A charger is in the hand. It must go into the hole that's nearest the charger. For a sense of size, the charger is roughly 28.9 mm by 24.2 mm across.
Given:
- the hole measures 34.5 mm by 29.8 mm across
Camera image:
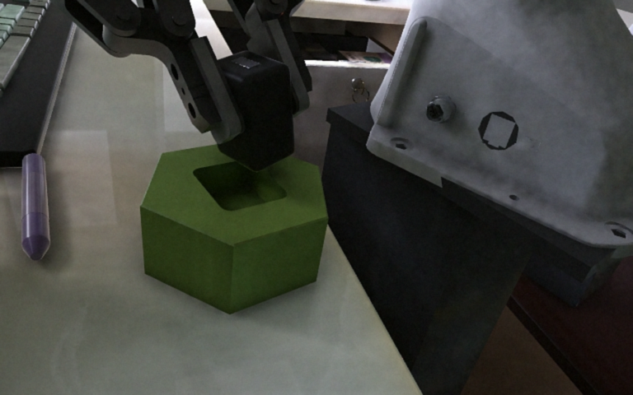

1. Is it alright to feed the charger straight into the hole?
No. Tilt the charger's tail end 10° right and 3° to the far side, pivoting on its bottom. Twist it 10° clockwise, as seen from its tail end. Shift the charger 6.4 mm left and 16.5 mm to the near side. Then guide it straight in.
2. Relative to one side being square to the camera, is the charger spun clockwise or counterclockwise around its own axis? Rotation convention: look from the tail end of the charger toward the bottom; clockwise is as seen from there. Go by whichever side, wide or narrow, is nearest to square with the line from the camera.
Counterclockwise
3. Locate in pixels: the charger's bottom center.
(256, 153)
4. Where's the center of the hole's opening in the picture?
(239, 182)
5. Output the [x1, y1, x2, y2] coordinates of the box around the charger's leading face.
[217, 134, 296, 176]
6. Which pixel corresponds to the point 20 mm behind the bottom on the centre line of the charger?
(252, 113)
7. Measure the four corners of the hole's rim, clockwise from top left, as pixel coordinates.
(189, 169), (251, 158), (291, 196), (225, 212)
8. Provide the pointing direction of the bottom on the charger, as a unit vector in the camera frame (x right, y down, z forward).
[0.03, 0.80, 0.60]
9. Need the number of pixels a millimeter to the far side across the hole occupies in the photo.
1.3
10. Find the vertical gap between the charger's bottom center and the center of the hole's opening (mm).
5.7
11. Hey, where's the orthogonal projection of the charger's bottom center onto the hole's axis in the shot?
(240, 171)
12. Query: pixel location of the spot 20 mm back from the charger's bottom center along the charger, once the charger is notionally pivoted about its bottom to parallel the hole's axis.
(260, 112)
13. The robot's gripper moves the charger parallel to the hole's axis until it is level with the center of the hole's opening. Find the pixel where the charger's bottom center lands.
(256, 164)
